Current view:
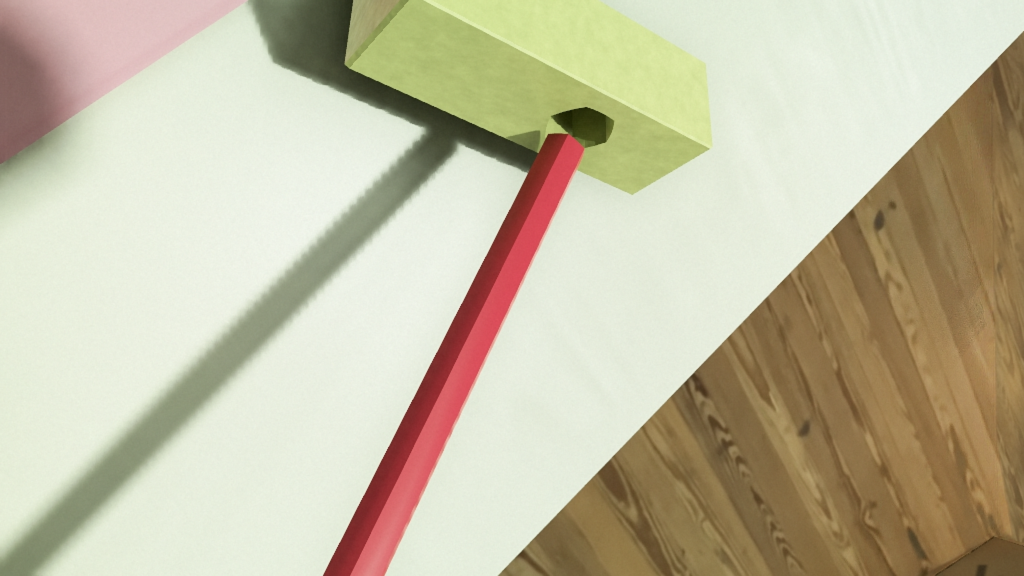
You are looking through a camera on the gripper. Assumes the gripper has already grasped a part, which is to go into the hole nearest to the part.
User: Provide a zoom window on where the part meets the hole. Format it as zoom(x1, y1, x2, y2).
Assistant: zoom(460, 100, 650, 290)
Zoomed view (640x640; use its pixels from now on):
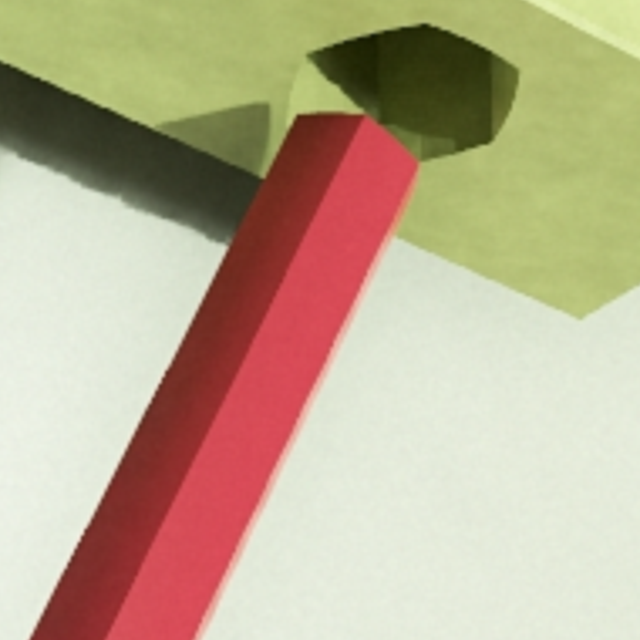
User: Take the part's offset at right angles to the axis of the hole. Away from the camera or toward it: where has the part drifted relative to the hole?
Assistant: Away from it
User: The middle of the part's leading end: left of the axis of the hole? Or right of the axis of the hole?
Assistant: Left
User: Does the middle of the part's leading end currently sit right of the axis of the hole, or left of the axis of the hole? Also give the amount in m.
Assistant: 0.003 m left
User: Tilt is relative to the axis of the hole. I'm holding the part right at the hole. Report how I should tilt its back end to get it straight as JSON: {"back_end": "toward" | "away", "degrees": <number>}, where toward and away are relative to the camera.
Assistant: {"back_end": "away", "degrees": 8}
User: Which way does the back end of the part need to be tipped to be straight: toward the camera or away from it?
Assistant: The back end needs to be tipped away from the camera.
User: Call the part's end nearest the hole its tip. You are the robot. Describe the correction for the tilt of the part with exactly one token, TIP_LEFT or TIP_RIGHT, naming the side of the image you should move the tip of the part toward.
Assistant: TIP_LEFT
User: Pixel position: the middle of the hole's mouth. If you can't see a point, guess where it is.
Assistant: (401, 98)
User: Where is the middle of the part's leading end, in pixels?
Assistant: (351, 162)
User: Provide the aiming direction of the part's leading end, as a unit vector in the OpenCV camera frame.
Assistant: [0.38, -0.79, 0.49]
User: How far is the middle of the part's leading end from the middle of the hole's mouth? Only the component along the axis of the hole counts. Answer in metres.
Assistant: 0.003 m
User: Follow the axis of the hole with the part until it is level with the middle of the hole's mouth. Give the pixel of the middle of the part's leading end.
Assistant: (351, 116)
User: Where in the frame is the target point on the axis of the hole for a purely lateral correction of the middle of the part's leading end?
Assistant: (402, 144)
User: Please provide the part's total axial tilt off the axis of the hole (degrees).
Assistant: 22
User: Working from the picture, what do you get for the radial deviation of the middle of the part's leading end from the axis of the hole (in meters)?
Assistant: 0.003
